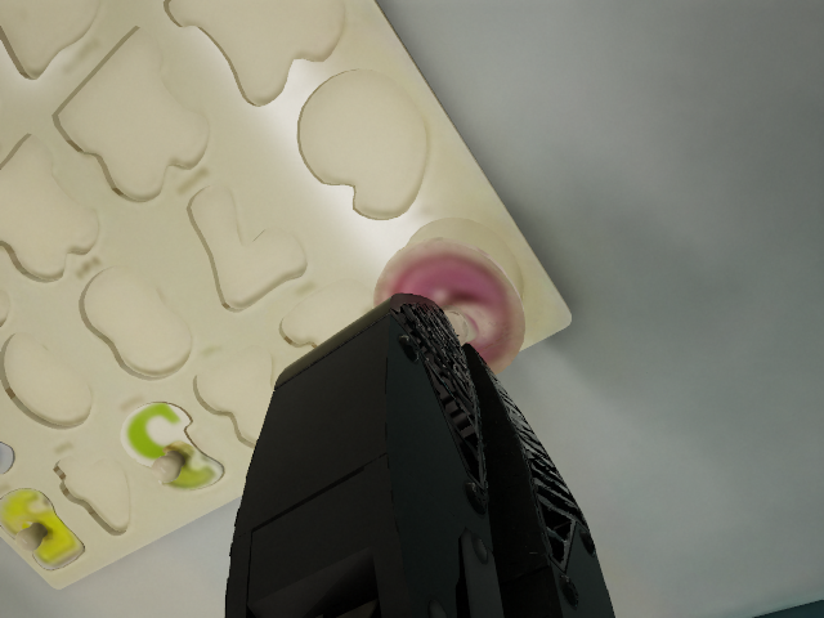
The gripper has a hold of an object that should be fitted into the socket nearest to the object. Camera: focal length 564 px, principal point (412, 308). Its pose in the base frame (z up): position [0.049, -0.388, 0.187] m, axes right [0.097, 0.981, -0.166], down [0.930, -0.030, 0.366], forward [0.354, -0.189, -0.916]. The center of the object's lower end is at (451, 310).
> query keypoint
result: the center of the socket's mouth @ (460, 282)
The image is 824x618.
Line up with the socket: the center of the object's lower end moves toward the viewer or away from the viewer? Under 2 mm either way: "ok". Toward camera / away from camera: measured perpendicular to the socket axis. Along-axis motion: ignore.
Away
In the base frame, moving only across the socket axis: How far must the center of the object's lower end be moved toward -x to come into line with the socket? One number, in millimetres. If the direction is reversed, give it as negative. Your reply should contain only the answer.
-3.7
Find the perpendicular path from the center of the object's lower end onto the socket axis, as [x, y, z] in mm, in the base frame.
[3.7, -0.6, 0.0]
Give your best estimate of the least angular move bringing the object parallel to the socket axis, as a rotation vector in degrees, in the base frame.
[1, -5, 0]
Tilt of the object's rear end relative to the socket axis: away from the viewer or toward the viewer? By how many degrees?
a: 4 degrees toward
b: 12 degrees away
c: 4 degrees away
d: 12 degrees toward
c
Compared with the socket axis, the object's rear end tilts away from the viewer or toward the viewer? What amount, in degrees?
Away, 4 degrees
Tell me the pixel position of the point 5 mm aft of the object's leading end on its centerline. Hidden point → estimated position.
(449, 318)
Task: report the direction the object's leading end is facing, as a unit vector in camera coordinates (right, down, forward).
[0.15, -0.44, 0.89]
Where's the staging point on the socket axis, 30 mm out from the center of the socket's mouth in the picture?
(452, 315)
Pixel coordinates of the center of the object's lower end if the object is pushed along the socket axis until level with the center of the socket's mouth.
(462, 271)
